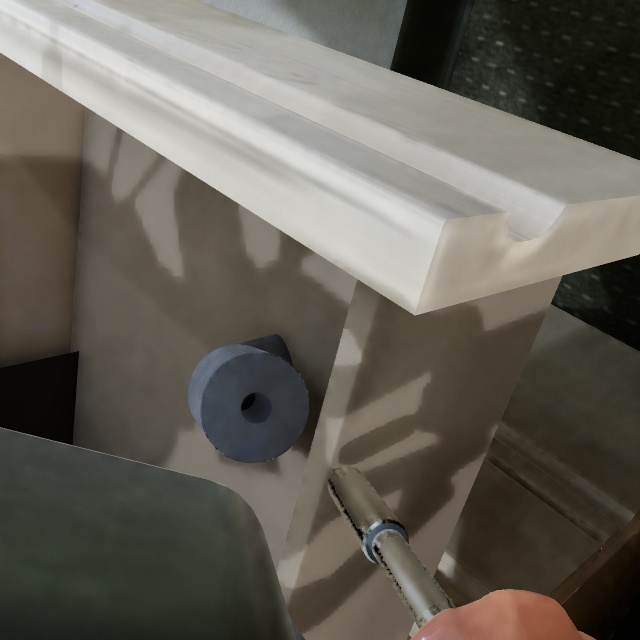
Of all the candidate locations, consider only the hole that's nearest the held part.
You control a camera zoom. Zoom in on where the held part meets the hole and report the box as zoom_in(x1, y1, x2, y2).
zoom_in(180, 330, 410, 560)
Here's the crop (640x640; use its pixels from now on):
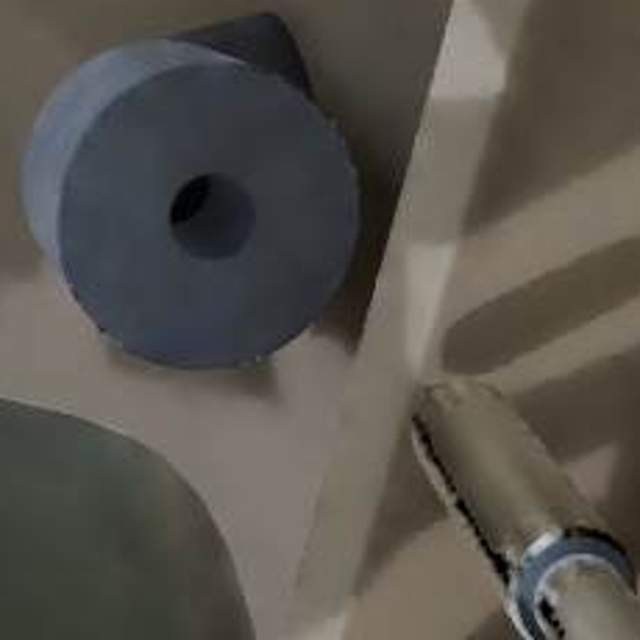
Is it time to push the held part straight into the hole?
No. Swing the held part's rear end 6° right and 3° up in the image, pivoting on its leading end. Then guide it straight in.
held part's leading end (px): (434, 388)
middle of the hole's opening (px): (212, 217)
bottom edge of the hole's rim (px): (212, 260)
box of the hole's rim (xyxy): [169, 173, 254, 260]
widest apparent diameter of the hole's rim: 88 px
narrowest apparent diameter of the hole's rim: 84 px
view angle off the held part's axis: 22°
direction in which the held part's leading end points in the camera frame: [-0.19, -0.10, 0.98]
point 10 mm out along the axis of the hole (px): (227, 228)
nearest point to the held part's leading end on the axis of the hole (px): (437, 389)
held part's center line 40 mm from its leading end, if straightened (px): (609, 523)
